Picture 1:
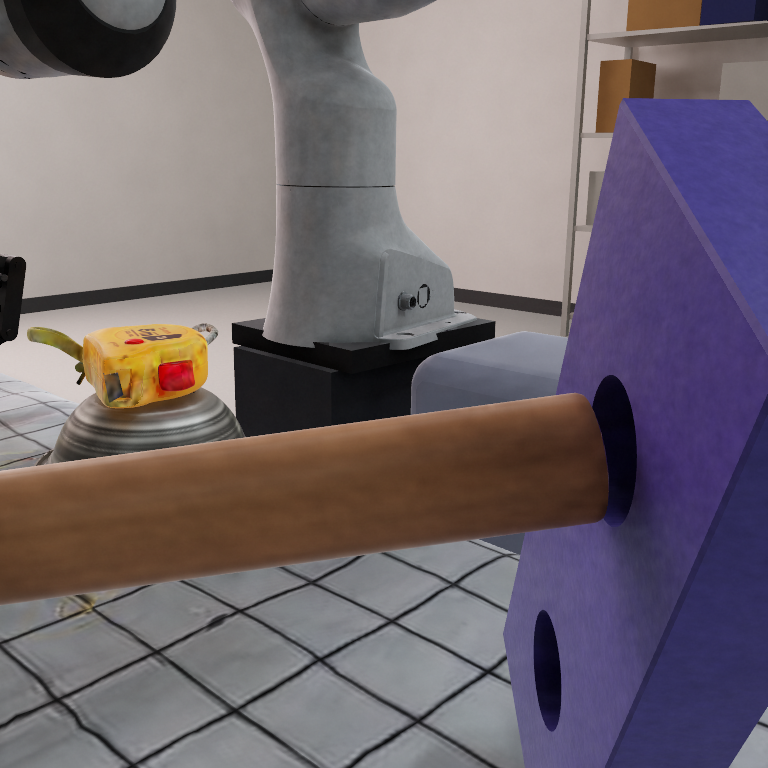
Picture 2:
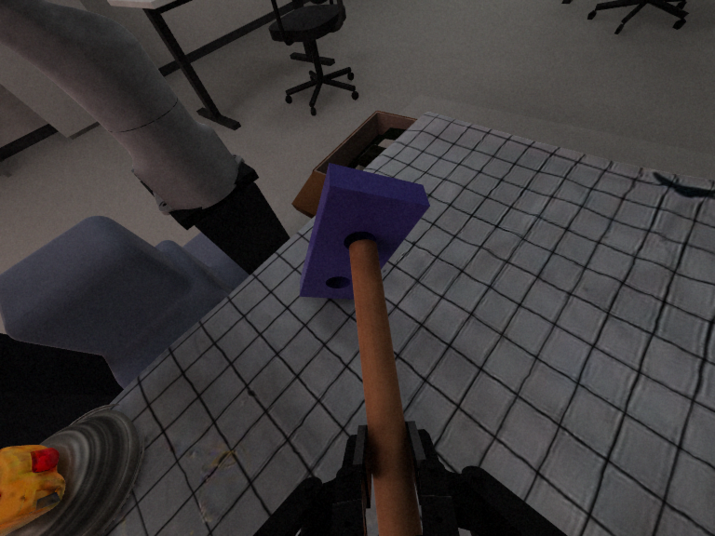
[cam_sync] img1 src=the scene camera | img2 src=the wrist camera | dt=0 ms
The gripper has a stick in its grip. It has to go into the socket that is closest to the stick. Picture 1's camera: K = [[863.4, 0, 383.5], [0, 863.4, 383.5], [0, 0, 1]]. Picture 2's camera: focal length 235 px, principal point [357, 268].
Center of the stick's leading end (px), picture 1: [591, 456]
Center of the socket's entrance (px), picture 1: [610, 450]
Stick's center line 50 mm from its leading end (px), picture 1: [326, 492]
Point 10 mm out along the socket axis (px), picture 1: [558, 450]
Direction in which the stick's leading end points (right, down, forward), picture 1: [0.99, -0.13, 0.02]
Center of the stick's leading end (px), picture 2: [362, 245]
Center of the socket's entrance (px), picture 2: [359, 242]
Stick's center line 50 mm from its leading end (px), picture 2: [370, 301]
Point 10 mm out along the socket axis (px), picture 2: [361, 251]
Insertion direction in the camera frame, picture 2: [-0.09, -0.85, 0.51]
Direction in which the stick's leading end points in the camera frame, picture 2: [-0.11, -0.91, 0.39]
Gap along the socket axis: 4 mm
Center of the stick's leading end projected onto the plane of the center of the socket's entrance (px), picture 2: [362, 242]
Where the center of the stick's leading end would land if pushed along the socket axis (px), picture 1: [613, 456]

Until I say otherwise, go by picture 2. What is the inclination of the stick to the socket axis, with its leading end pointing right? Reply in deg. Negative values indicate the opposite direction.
-0.6

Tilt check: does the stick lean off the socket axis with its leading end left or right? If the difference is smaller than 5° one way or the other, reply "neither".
neither

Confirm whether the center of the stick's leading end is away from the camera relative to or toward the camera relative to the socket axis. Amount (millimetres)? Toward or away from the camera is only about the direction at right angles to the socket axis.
0 mm

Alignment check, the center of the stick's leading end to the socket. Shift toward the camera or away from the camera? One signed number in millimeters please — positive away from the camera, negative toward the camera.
0

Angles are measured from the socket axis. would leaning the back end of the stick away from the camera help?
no

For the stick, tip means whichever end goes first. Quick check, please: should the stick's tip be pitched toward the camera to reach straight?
No

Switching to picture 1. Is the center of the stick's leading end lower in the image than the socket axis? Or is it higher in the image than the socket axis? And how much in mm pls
Lower, 1 mm
